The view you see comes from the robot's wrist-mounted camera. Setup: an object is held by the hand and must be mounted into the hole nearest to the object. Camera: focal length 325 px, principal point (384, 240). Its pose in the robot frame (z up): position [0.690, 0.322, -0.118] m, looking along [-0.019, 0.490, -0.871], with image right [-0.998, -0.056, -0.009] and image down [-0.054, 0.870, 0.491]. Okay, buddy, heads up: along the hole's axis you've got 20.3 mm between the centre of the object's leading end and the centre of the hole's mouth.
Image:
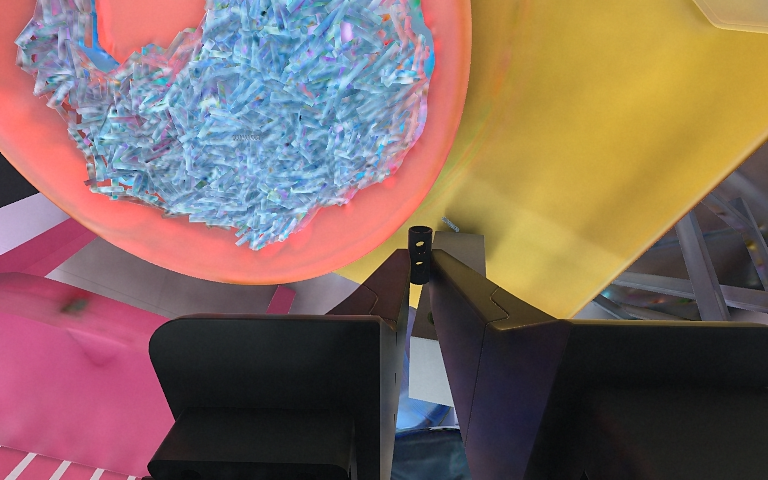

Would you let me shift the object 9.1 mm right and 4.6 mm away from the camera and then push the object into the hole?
Not yet. Tilt the object's back end 9° towards the camera, pivoting on its leading end. Then make that move, and push it straight in.
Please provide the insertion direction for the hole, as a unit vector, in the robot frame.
[-0.08, 1.00, 0.00]
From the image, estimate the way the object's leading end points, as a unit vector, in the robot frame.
[-0.05, 0.99, 0.15]
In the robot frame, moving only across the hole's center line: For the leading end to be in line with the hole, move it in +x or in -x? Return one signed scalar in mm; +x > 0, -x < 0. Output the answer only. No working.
-9.7
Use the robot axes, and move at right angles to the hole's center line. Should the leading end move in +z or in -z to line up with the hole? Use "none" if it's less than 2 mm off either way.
-z
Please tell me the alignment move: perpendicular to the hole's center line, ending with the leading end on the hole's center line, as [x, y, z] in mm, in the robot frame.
[-9.7, -0.7, -3.1]
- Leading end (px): (418, 280)
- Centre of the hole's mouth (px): (441, 318)
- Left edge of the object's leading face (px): (406, 279)
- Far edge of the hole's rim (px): (441, 309)
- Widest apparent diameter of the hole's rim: 25 px
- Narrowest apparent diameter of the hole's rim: 17 px
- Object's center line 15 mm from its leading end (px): (420, 239)
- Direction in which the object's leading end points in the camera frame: [0.00, 0.93, 0.36]
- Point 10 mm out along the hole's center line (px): (443, 297)
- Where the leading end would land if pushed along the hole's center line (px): (416, 324)
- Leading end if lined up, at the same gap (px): (445, 274)
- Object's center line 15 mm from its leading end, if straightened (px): (419, 242)
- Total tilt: 9°
